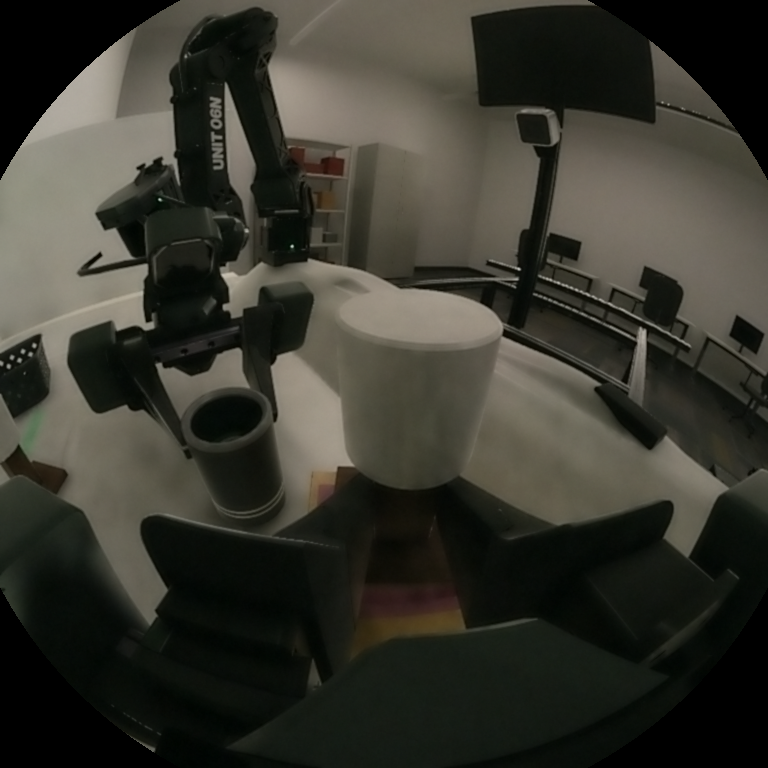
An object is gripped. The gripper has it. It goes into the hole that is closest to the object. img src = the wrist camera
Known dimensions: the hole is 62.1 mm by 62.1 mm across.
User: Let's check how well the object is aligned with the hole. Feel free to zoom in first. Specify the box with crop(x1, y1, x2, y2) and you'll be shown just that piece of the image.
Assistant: crop(220, 190, 670, 640)
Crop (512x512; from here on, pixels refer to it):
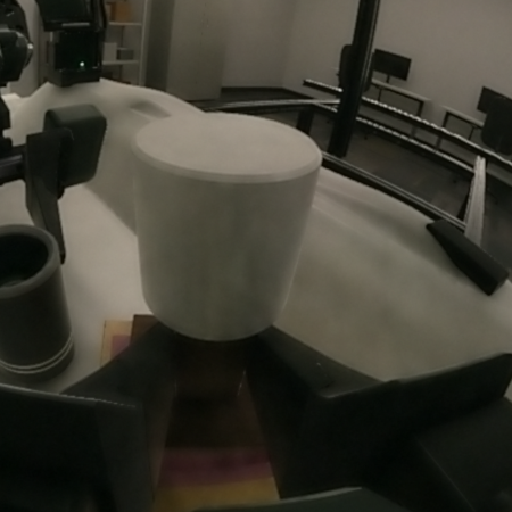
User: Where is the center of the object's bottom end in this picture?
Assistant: [204, 383]
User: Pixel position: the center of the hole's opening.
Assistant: [196, 402]
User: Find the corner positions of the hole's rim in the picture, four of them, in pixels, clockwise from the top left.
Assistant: [125, 346], [250, 344], [280, 459], [122, 471]
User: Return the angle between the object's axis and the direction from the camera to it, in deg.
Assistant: 30
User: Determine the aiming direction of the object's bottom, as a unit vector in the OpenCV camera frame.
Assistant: [-0.02, 0.84, 0.54]
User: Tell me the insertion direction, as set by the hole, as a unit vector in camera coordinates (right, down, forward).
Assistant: [-0.10, 0.84, 0.53]
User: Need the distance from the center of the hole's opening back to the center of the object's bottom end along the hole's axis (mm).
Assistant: 18.3
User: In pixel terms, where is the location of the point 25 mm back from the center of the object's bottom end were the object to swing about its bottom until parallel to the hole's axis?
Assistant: [215, 346]
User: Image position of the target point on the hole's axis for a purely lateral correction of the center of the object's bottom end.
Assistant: [202, 382]
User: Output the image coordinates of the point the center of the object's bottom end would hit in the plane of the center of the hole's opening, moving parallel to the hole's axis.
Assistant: [198, 404]
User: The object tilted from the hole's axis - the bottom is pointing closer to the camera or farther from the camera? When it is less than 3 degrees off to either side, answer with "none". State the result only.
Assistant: none
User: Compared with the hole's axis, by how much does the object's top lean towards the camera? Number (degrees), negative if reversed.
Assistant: 2
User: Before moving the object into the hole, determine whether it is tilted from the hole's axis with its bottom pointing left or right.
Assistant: right
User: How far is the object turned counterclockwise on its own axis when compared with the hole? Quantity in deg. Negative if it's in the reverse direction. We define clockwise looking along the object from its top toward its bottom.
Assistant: -5
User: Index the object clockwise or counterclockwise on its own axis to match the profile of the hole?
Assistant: counterclockwise
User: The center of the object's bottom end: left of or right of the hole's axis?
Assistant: right
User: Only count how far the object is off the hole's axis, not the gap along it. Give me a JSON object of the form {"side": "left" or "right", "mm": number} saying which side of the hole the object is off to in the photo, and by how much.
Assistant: {"side": "right", "mm": 1.0}
